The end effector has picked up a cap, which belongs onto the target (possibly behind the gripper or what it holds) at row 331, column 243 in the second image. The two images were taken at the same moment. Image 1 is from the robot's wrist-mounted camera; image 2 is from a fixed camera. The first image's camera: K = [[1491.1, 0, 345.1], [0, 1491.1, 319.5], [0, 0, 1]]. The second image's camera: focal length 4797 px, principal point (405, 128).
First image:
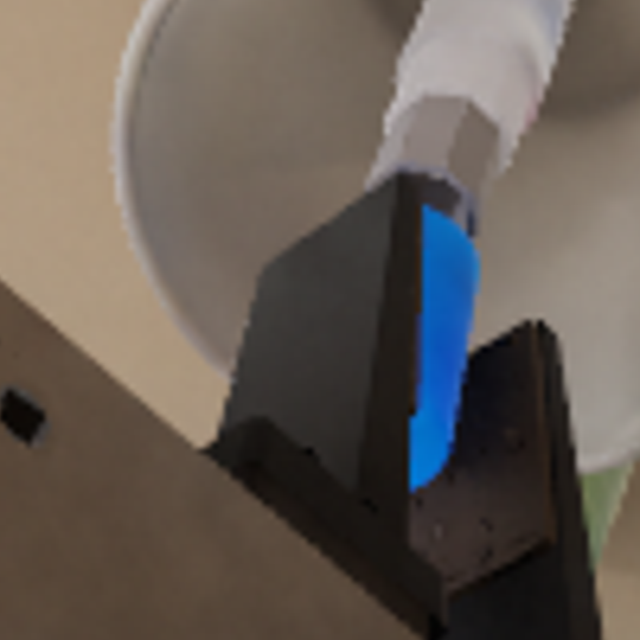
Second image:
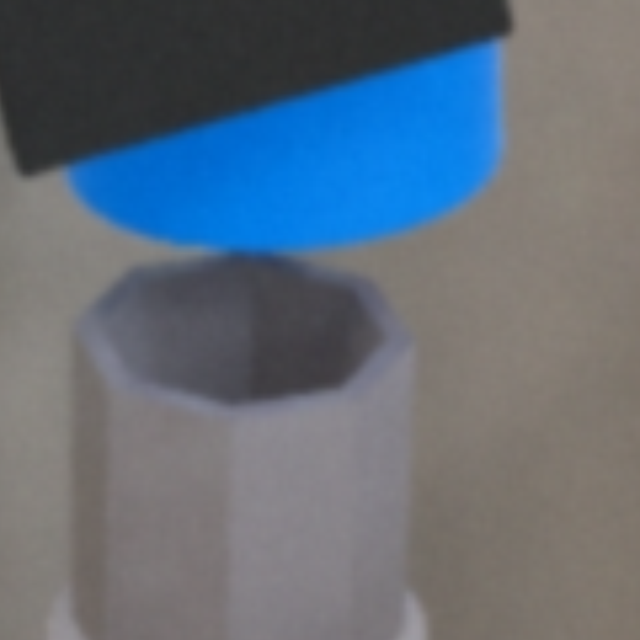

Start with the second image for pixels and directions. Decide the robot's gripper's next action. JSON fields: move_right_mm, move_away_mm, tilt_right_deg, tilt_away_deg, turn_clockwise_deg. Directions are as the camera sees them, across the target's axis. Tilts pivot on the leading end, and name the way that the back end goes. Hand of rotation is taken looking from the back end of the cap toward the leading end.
{"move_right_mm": -2.0, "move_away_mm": -2.4, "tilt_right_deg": 4, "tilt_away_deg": -3, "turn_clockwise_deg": 0}
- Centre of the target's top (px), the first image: (421, 210)
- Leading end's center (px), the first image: (402, 263)
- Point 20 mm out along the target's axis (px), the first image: (389, 291)
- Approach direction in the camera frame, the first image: [0.26, -0.65, 0.72]
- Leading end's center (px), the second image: (284, 158)
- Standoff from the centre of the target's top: 9.6 mm
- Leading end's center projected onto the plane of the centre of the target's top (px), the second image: (280, 310)
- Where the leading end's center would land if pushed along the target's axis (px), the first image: (416, 225)
